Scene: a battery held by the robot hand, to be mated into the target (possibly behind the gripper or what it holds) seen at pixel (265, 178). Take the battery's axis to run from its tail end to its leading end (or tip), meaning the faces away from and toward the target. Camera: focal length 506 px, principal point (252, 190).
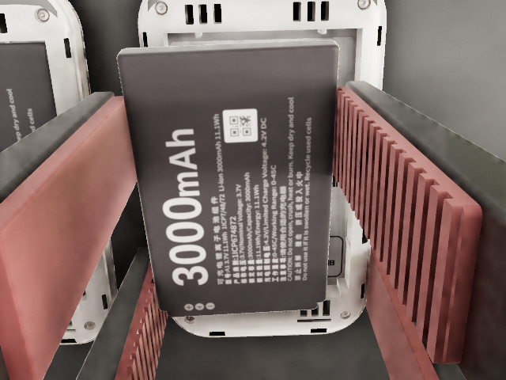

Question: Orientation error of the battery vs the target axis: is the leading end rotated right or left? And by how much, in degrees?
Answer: 1° left
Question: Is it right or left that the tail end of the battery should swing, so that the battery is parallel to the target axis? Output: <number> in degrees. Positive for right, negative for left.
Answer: -1
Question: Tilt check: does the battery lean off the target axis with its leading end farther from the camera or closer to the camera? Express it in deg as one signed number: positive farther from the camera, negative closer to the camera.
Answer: -8
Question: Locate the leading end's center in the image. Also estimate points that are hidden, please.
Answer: (236, 189)
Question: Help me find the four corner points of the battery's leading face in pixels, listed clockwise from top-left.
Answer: (120, 47), (335, 37), (322, 294), (161, 303)
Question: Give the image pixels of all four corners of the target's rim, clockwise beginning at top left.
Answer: (161, 32), (363, 26), (349, 296), (185, 301)
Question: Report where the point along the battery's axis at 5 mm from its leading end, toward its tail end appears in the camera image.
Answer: (236, 198)
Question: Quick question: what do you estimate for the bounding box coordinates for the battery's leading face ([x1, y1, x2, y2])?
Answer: [120, 37, 335, 303]
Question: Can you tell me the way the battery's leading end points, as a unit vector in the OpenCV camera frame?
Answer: [-0.05, -0.50, 0.87]
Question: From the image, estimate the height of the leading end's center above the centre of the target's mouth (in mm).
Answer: 6.8
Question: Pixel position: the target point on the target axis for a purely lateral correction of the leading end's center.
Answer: (266, 187)
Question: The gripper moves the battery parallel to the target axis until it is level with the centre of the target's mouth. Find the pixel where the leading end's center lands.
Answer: (236, 179)
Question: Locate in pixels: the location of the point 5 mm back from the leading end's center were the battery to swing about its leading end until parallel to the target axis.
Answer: (236, 196)
